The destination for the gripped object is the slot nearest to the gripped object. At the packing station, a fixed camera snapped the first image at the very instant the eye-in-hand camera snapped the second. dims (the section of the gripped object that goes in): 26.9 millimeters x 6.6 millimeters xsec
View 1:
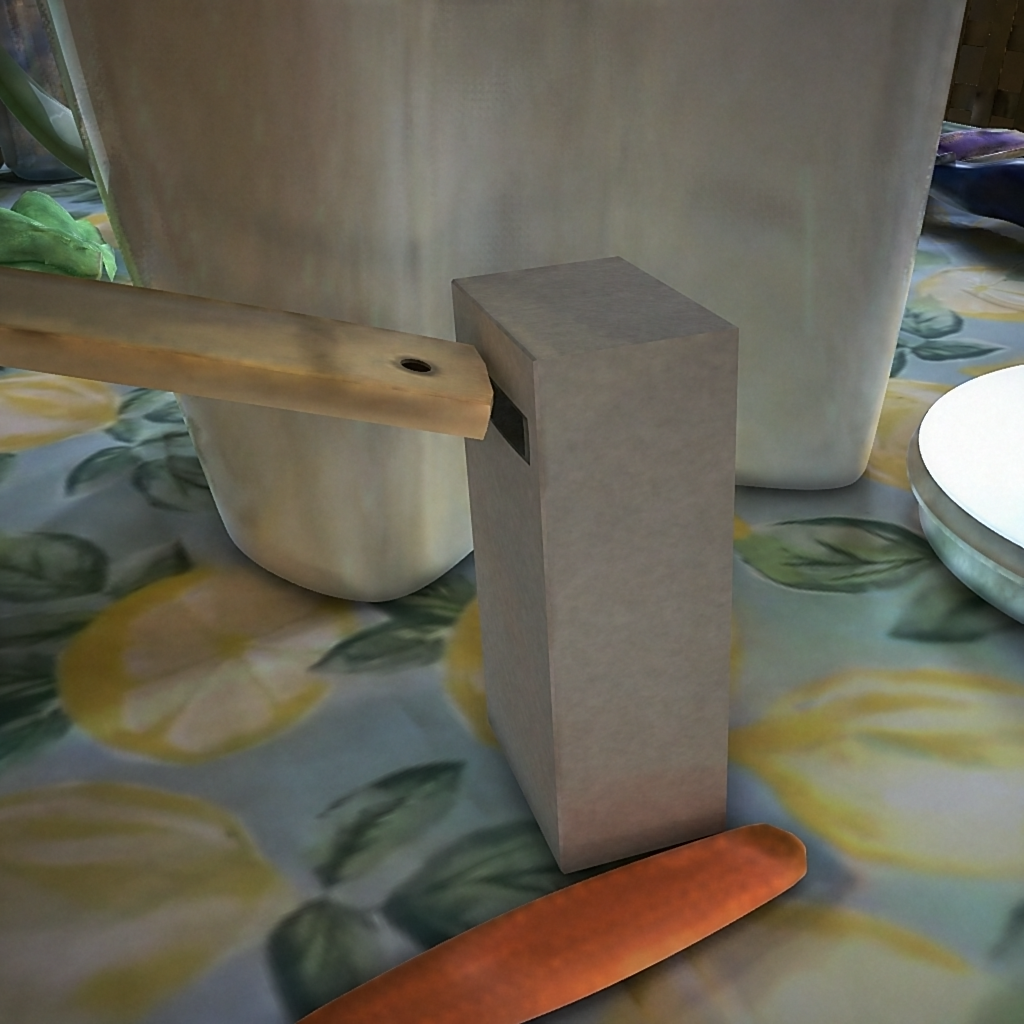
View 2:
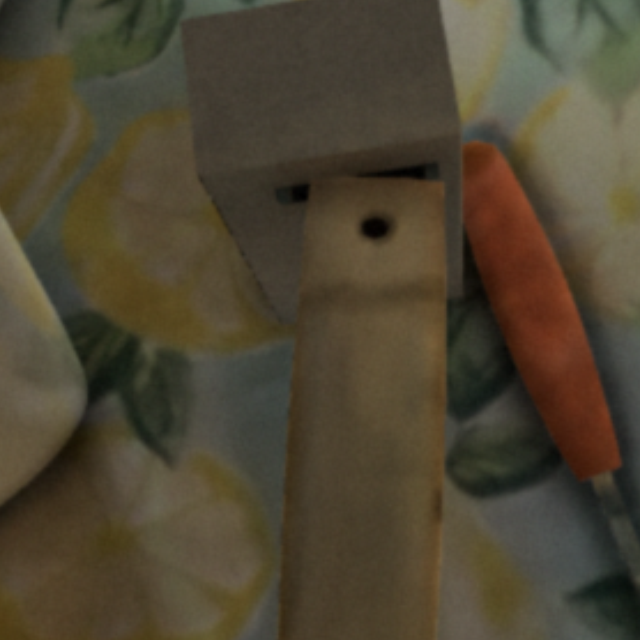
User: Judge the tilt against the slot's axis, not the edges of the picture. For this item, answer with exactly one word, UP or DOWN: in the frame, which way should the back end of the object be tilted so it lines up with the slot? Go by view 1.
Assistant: DOWN
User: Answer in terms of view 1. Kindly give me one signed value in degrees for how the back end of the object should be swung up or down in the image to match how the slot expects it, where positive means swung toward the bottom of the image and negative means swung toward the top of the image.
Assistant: +18°
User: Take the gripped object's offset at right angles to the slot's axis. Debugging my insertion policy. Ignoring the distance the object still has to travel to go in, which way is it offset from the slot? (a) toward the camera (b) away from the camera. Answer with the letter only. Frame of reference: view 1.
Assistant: a
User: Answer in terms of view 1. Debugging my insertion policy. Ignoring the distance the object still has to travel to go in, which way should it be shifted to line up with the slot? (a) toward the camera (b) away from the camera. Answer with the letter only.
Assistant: b
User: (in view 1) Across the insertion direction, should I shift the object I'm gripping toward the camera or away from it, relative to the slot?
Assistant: I should shift it away from the camera.
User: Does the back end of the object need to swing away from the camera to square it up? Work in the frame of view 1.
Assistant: No
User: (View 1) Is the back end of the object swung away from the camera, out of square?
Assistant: Yes
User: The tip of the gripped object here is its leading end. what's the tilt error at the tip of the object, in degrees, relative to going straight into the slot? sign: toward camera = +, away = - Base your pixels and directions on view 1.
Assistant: +2°
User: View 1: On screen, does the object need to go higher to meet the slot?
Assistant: No
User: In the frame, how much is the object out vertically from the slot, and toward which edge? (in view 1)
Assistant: 3.2 mm, toward the top edge
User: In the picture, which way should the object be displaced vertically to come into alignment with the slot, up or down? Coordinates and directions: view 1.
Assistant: Down
